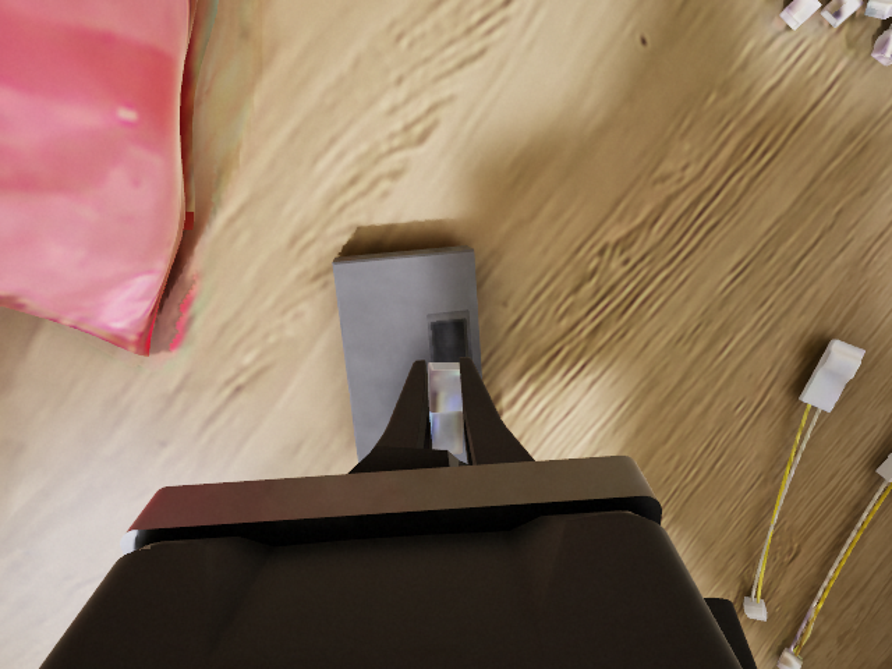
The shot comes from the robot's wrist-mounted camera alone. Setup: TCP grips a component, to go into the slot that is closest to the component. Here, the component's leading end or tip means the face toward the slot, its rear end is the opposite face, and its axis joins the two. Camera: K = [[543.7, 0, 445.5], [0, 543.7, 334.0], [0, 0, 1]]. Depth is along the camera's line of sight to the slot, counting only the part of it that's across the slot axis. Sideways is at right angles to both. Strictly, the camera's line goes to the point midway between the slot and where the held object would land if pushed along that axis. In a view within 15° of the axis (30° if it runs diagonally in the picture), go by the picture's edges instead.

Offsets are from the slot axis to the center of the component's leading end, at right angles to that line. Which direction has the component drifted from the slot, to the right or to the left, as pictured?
It has drifted to the left.
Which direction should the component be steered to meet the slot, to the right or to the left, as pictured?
It should be steered to the right.
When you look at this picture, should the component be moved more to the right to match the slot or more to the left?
right
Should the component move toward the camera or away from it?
toward
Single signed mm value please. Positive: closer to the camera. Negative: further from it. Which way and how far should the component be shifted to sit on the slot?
6
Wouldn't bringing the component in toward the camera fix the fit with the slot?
Yes
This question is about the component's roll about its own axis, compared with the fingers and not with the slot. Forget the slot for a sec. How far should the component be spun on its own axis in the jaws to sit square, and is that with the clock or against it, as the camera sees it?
6 degrees against the clock
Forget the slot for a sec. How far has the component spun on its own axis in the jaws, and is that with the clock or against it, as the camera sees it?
6 degrees with the clock
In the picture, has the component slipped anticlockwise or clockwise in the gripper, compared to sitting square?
clockwise
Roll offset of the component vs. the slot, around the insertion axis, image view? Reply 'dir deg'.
cw 6
